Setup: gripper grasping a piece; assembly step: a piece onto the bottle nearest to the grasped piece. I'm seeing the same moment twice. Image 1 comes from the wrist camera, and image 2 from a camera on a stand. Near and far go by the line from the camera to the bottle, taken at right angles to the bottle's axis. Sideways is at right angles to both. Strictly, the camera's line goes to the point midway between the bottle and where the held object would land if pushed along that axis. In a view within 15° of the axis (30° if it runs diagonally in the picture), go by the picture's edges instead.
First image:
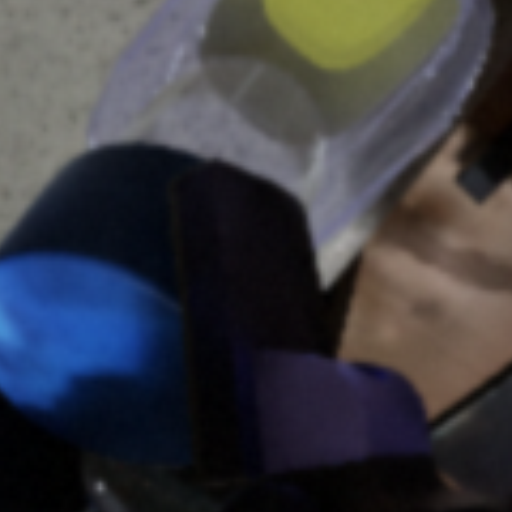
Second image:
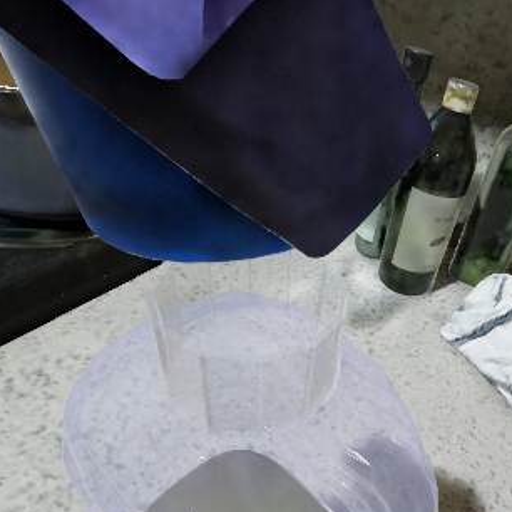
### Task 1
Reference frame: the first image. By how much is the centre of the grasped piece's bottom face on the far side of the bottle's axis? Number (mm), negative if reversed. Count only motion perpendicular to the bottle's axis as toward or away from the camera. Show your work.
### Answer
The first image: leading end at (166, 252), bottle at (205, 190)
The second image: leading end at (242, 193), bottle at (255, 288)
Let g be the gap along the axis, d the offset away from the first image's camera, and s the offset to the right in the first image
s ≈ 0.5 mm
In the first image it looks 11.5 mm out along the axis: 0.5 g + 0.87 d = 11.5
In the second image it looks 15.2 mm out along the axis: 0.76 g + 0.43 d - 0.48 s = 15.2
Solving: g = 19.0 mm, d = 2.3 mm
=> 2.3

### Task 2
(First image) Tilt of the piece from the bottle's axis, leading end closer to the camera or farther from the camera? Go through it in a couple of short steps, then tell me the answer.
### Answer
Leading end at (166, 252)
20 mm back along its center line: (117, 341)
If it were straight, that would be at (117, 322)
The difference has a component of 18.2 px farther from the camera
At about 5.41 px/mm, that's 18.2 / 5.41 = 3.4 mm
Its rear end leans asin(3.4 / 20) = 10° that way, so its leading end points closer to the camera
=> closer
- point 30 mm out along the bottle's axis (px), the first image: (145, 276)
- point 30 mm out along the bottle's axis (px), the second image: (256, 129)
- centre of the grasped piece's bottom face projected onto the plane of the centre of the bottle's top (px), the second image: (244, 283)
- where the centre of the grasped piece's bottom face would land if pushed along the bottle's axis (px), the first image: (201, 201)
